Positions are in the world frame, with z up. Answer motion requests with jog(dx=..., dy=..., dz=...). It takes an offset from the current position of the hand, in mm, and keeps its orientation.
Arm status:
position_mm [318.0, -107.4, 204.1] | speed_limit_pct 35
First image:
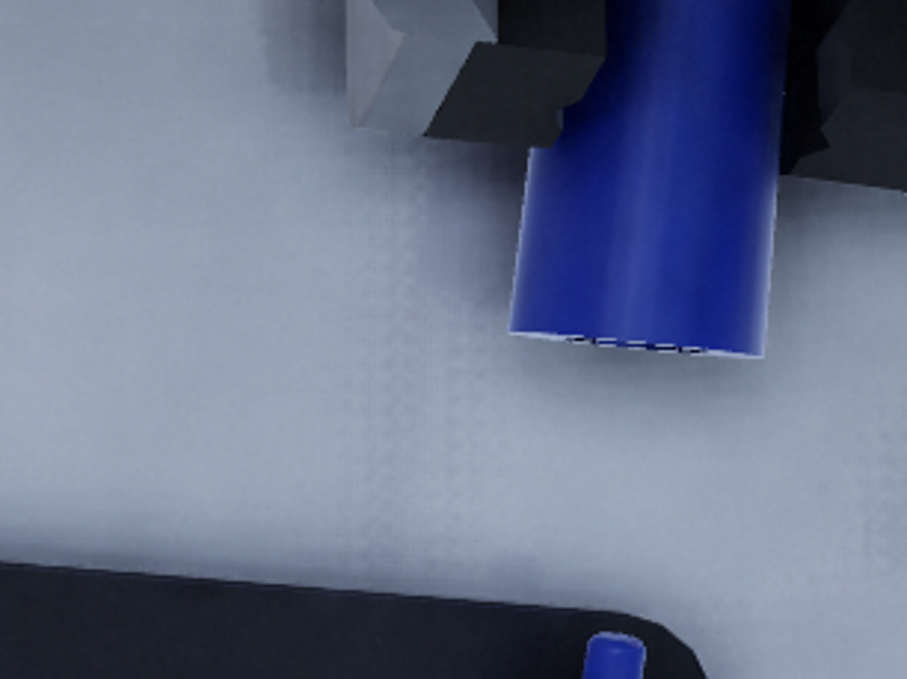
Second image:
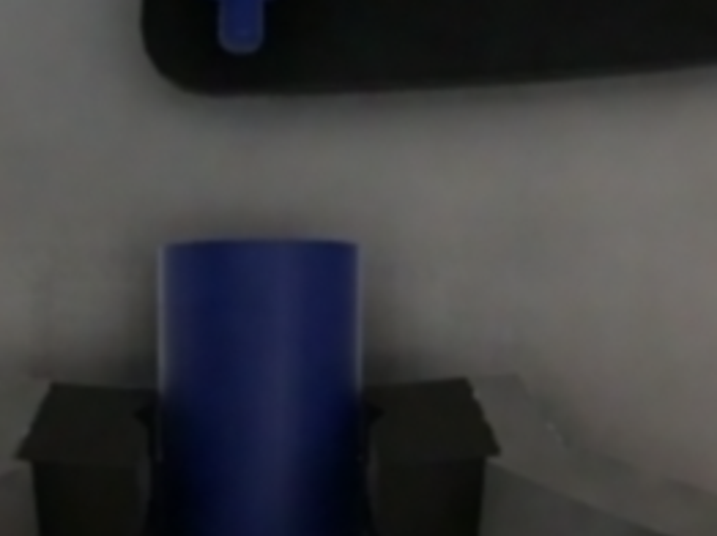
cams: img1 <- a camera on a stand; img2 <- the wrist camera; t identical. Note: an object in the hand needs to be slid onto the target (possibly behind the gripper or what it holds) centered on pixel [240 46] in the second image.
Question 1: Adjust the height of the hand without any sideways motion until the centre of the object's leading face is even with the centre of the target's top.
jog(dx=0.0, dy=0.0, dz=-21.8)

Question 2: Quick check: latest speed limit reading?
35%
